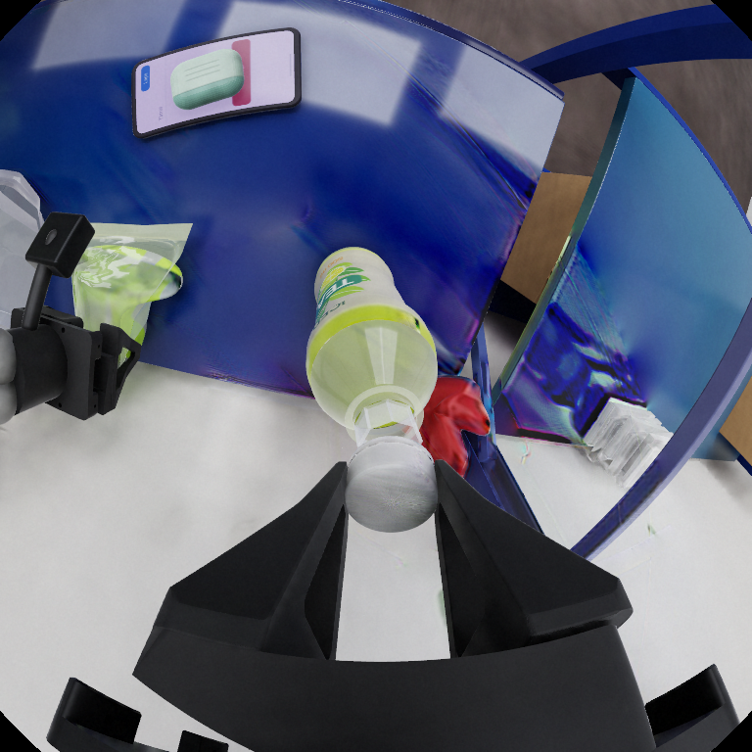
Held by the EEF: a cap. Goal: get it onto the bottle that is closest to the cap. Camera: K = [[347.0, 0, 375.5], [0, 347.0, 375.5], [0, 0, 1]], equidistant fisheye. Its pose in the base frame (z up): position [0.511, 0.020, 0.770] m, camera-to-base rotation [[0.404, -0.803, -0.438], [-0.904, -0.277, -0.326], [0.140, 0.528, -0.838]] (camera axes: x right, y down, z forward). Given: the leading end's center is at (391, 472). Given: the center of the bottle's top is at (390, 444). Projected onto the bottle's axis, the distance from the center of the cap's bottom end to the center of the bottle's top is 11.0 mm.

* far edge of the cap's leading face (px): (397, 503)
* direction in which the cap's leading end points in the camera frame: [0.03, -0.38, 0.92]
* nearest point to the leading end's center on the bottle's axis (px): (396, 465)
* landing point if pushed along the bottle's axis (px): (386, 450)

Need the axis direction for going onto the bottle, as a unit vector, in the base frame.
[0.00, 0.00, -1.00]

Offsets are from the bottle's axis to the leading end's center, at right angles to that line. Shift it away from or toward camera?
Toward

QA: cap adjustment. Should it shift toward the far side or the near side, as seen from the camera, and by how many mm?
Near side, 3 mm

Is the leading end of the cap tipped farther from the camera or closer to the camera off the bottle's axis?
farther

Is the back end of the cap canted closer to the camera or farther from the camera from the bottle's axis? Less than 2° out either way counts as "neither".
closer

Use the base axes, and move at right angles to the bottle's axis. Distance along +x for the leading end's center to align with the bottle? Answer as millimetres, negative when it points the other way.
4

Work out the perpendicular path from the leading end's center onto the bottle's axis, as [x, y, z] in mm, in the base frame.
[3.8, -0.2, 0.0]

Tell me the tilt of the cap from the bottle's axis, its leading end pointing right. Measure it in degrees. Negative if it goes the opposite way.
8

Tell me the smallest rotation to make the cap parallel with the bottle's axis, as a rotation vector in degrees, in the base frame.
[13, -5, 0]
